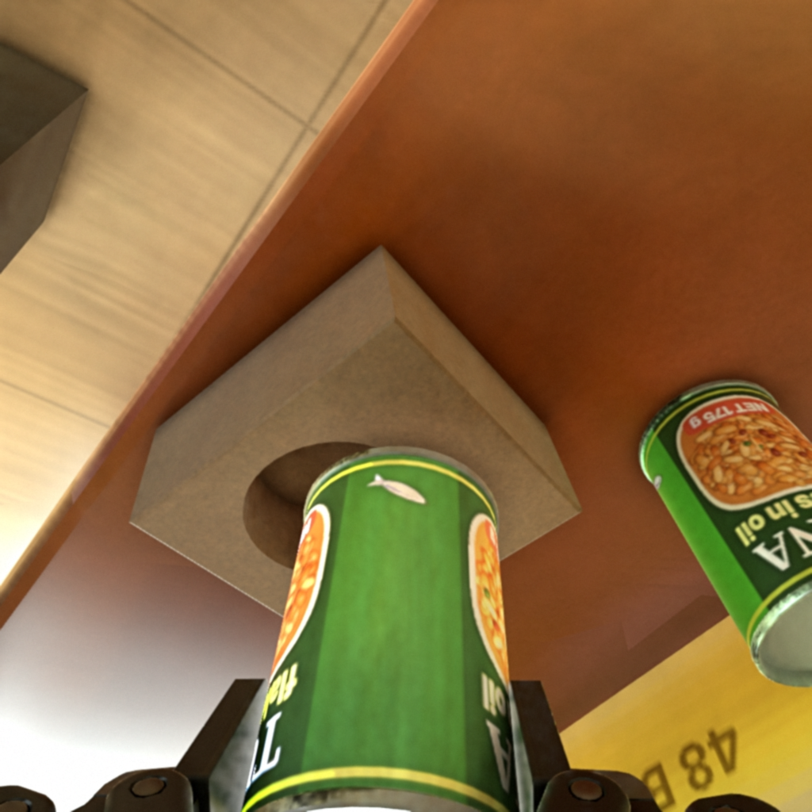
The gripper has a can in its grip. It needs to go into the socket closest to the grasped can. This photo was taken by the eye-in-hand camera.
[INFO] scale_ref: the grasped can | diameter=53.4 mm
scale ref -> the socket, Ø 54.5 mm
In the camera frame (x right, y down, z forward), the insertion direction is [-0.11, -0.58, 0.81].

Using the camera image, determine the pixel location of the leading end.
(401, 519)
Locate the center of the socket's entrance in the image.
(336, 513)
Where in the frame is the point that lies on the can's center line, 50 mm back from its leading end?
(390, 683)
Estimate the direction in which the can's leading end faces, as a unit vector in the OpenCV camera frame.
[0.04, -0.59, 0.81]
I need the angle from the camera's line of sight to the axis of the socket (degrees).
44°
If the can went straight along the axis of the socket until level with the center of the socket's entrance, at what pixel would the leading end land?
(396, 487)
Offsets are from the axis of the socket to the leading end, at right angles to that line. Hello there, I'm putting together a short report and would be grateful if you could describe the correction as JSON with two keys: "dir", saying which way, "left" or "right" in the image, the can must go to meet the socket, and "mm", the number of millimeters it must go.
{"dir": "left", "mm": 18.3}
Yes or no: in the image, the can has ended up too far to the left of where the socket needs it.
No
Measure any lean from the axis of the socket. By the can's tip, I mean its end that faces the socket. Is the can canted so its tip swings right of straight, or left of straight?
Right
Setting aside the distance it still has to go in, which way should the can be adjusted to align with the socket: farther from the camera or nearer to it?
Farther
